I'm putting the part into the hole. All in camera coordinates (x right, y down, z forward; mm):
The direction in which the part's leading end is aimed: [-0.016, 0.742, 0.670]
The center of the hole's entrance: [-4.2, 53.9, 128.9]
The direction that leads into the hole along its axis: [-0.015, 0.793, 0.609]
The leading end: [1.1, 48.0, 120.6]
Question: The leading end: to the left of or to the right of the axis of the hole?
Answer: Right

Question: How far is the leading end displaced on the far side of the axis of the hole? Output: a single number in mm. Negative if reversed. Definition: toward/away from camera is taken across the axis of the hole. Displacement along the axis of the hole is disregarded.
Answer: -3.0

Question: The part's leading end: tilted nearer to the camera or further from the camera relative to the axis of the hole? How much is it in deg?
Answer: Further, 5°
